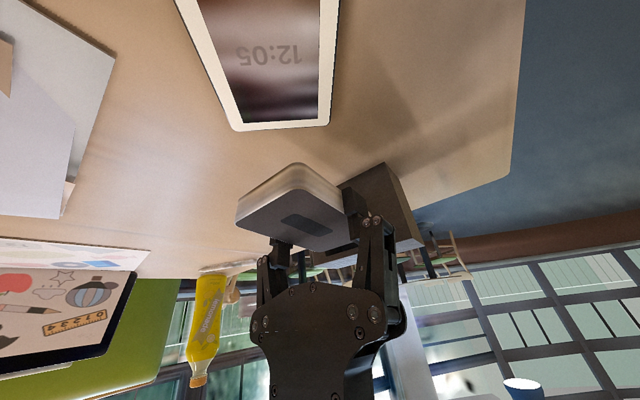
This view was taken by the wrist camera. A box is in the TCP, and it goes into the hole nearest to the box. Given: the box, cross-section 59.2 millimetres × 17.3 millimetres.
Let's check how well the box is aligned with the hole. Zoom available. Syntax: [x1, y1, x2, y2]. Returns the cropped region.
[200, 130, 420, 350]
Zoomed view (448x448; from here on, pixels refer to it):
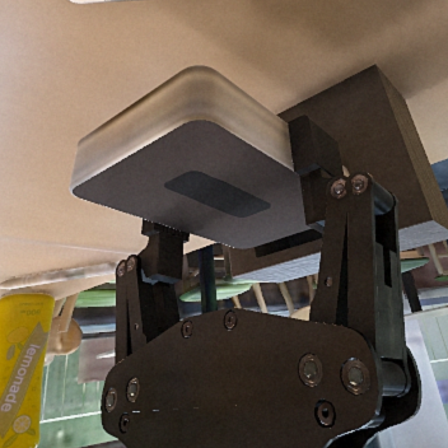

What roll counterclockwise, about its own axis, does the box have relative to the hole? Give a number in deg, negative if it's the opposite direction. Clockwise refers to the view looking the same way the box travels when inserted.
0

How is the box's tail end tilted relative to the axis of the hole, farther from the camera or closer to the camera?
Farther

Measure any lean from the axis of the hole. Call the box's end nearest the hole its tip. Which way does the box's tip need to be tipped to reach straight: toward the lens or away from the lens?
Away from the lens, by 3°.

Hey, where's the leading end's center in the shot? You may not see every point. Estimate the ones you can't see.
(295, 214)

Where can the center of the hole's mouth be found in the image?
(307, 218)

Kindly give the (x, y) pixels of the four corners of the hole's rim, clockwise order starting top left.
(250, 217), (366, 174), (380, 220), (256, 258)

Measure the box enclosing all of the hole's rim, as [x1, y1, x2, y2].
[250, 174, 380, 258]

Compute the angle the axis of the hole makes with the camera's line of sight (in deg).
31 degrees

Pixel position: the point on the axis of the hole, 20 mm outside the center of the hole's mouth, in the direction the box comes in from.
(283, 210)

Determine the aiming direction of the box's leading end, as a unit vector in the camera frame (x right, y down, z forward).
[0.62, 0.38, 0.68]

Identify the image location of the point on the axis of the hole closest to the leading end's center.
(295, 214)

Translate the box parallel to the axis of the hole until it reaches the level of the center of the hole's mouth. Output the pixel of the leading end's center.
(307, 218)
